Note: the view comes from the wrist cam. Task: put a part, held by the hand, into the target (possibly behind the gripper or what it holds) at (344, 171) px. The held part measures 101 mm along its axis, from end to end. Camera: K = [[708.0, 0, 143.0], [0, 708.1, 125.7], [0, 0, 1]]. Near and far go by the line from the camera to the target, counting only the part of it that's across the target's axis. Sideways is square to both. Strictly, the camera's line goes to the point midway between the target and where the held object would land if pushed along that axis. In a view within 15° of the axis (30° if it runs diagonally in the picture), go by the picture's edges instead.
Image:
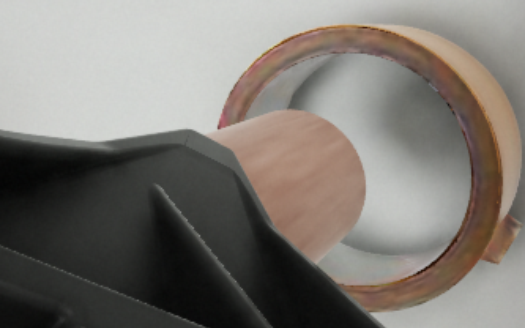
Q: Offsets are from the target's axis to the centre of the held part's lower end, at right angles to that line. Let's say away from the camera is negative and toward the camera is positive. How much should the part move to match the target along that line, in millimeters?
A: +4.5 mm

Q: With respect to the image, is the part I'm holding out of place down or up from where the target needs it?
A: up
